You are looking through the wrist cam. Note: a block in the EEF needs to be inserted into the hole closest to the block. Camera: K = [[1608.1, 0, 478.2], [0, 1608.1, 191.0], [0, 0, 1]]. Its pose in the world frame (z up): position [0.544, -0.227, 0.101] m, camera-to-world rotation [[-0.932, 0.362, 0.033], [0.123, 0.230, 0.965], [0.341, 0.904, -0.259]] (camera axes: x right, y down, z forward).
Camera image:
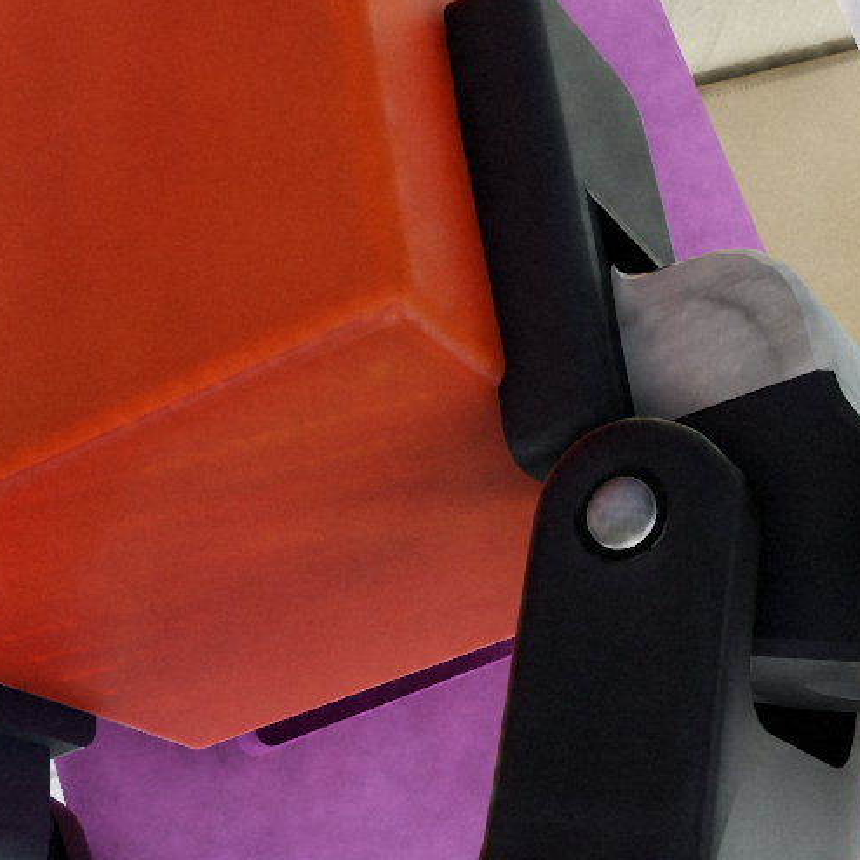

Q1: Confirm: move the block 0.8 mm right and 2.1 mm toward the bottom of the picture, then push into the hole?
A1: Not yet. That move goes the wrong way. Swing the block's back end 33° right and 12° toward the bottom of the picture, pivoting on its leading end. Turn it 7° counterclockwise, as seen from its back end. Shift the block 0.8 mm right and 2.1 mm toward the top of the picture. Then guide it straight in.
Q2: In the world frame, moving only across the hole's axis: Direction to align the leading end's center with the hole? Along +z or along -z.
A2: -z
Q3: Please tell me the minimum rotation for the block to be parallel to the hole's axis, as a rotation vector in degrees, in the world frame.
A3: [-23, 5, -27]
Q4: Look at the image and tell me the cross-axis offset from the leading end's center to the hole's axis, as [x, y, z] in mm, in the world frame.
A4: [-1.4, 0.3, -1.7]
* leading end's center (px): (412, 396)
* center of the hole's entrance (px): (414, 411)
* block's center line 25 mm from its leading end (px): (253, 285)
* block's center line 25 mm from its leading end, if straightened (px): (422, 339)
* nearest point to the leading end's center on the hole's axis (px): (421, 373)
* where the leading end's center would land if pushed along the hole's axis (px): (406, 431)
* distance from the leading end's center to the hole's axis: 2.3 mm
